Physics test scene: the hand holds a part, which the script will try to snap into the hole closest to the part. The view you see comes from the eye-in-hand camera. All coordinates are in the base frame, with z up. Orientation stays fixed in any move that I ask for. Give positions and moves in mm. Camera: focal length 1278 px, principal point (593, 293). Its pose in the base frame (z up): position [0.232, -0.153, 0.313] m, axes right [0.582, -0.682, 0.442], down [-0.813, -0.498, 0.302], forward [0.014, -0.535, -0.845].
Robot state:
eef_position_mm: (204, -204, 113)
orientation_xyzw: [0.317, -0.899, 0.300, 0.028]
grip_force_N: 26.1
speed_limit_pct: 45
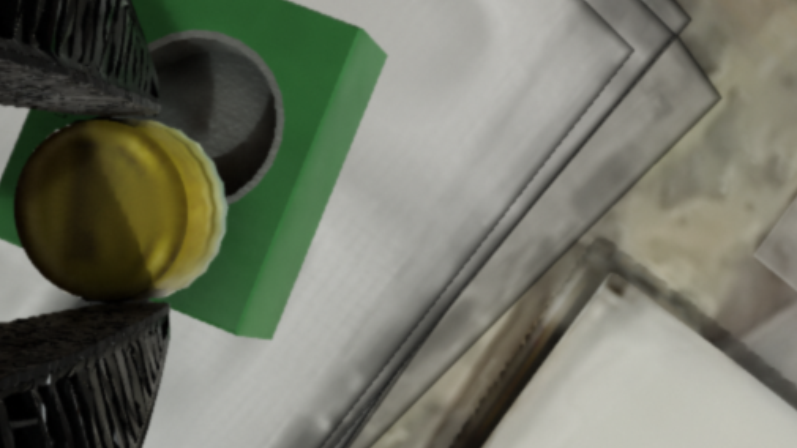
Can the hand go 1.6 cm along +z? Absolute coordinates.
(204, -204, 129)
